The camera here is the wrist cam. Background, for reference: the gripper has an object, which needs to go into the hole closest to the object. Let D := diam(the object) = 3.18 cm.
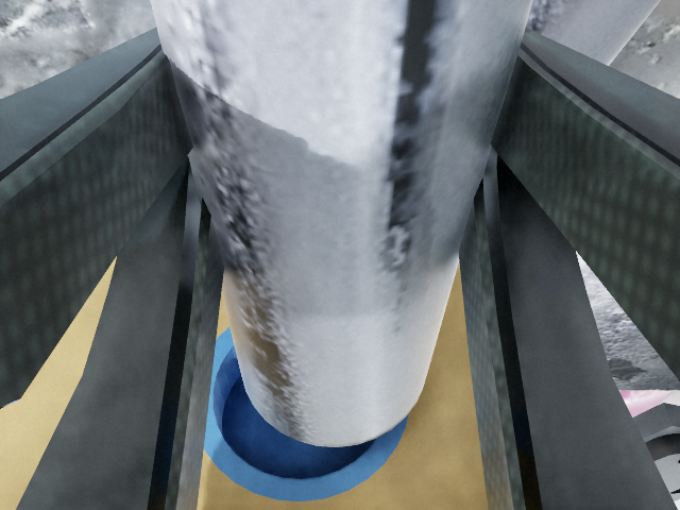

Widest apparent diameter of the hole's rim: 178 px
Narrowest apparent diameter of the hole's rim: 163 px
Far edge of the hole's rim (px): [301, 314]
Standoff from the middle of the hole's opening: 14.5 mm
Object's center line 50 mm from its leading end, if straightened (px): [337, 137]
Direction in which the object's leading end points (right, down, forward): [-0.02, 0.61, 0.79]
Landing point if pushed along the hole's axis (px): [333, 393]
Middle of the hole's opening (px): [301, 389]
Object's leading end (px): [334, 357]
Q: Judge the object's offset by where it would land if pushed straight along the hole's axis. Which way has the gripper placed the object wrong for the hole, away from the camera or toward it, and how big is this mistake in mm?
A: Toward the camera, 1.0 mm.
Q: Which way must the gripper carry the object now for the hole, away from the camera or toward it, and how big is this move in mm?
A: Away from the camera, 1.0 mm.
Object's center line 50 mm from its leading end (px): [338, 137]
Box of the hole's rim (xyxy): [213, 314, 389, 478]
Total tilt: 0°
